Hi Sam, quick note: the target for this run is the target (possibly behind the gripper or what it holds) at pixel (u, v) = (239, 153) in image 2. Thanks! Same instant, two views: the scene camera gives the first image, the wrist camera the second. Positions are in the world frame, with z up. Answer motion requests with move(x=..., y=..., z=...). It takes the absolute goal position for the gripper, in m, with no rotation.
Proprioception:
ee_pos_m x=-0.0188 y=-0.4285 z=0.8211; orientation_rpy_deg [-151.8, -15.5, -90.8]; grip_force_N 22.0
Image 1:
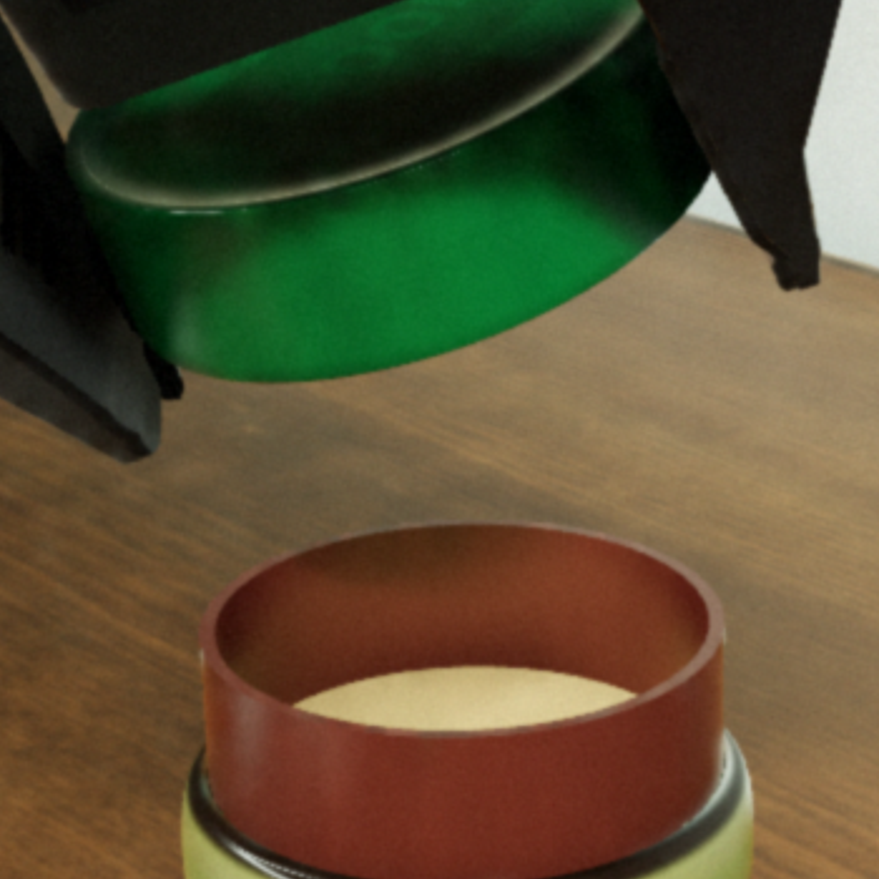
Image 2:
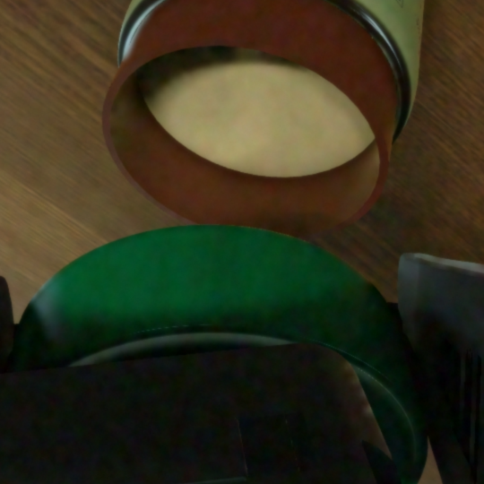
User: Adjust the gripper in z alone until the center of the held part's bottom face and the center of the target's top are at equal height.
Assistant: move(x=-0.0188, y=-0.4285, z=0.7759)
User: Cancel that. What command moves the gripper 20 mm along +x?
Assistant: move(x=0.0012, y=-0.4285, z=0.8211)
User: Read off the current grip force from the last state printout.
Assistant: 22.0 N
